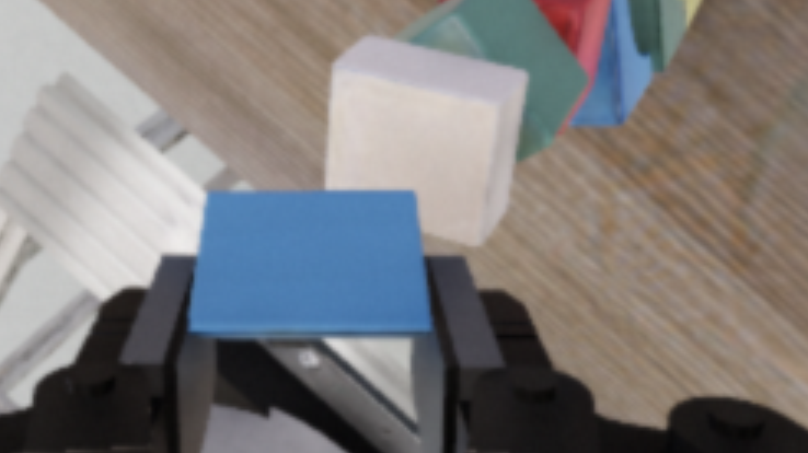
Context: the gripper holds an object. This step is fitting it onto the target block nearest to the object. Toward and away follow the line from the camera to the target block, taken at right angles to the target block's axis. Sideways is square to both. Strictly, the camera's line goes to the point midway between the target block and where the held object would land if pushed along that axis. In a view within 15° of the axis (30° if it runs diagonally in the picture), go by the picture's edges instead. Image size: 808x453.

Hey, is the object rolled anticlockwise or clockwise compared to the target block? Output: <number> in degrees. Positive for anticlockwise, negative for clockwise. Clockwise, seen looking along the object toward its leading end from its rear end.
2
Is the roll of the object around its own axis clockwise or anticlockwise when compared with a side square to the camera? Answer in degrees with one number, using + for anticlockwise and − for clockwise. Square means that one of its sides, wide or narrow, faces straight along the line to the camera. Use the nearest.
2
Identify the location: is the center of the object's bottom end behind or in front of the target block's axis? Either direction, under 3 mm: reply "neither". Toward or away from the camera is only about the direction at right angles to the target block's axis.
neither
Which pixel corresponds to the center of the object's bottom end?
(312, 263)
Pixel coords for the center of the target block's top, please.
(405, 157)
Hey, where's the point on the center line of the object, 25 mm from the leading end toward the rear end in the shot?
(311, 387)
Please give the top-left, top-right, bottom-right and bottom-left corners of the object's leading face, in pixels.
(206, 185), (416, 184), (410, 334), (219, 333)
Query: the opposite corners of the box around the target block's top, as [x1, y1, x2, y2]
[321, 62, 501, 252]
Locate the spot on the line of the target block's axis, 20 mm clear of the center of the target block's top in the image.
(357, 212)
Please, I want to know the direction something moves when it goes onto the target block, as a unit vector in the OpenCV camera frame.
[0.49, -0.43, 0.76]
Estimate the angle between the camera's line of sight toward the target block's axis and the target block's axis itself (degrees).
35°
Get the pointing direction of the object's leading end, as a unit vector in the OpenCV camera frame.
[0.06, -0.56, 0.83]
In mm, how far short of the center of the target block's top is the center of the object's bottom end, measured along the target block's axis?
36.2 mm
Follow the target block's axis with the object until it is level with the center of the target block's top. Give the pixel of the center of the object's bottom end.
(406, 156)
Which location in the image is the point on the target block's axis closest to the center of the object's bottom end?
(311, 264)
